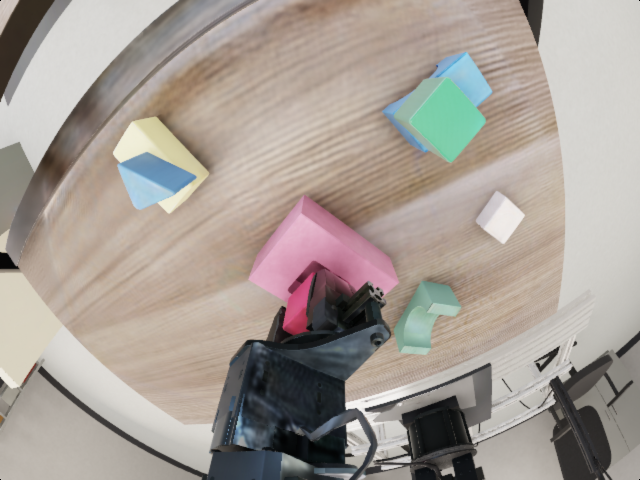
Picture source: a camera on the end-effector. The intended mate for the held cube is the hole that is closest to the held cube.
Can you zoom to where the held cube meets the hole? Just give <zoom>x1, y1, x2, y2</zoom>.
<zoom>250, 220, 370, 340</zoom>
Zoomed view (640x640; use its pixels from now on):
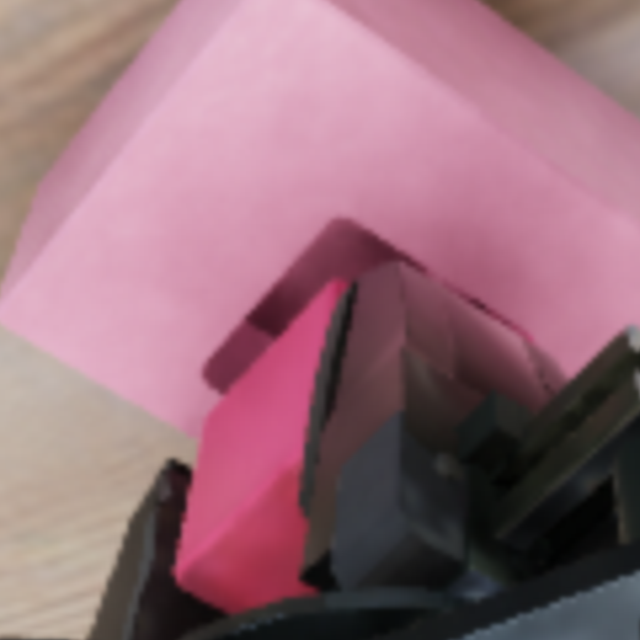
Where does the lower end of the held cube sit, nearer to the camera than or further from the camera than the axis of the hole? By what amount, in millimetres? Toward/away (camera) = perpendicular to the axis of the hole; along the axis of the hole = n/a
Further, 3.2 mm
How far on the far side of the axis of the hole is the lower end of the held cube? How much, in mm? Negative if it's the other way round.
3.2
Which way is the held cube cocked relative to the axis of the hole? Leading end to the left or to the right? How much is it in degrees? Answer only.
Right, 1 deg
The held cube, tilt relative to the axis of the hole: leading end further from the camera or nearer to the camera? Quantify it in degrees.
Further, 1 deg
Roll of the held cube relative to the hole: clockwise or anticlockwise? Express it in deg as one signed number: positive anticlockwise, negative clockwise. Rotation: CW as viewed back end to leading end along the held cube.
-1
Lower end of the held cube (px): [361, 410]
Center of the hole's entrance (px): [367, 362]
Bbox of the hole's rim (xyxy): [188, 211, 549, 492]
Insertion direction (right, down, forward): [0.00, -0.48, 0.88]
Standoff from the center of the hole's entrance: 5.5 mm
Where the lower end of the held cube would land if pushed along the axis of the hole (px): [362, 381]
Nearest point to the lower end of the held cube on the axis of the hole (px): [367, 390]
